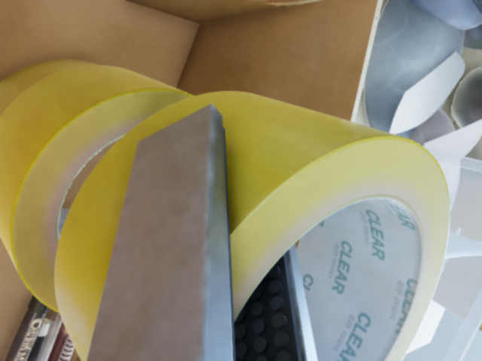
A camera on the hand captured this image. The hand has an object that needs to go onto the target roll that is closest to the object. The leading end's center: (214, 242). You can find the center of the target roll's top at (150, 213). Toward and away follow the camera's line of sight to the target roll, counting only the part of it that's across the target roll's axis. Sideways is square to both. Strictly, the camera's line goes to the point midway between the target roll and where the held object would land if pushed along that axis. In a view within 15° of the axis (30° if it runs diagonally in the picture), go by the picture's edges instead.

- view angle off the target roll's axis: 39°
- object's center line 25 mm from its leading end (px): (254, 274)
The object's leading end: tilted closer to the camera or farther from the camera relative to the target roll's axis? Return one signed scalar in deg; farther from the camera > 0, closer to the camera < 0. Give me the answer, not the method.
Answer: 3
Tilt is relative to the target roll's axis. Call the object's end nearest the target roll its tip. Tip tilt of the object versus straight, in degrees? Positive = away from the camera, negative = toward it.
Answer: +3°
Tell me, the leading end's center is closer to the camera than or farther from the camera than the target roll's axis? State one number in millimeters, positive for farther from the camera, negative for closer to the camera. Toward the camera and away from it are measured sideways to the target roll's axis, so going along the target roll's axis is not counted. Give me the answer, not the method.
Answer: -6.1
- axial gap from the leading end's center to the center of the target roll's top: 48.9 mm
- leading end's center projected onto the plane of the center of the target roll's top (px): (153, 194)
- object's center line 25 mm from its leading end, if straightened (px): (256, 275)
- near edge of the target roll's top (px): (52, 135)
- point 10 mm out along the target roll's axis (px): (160, 222)
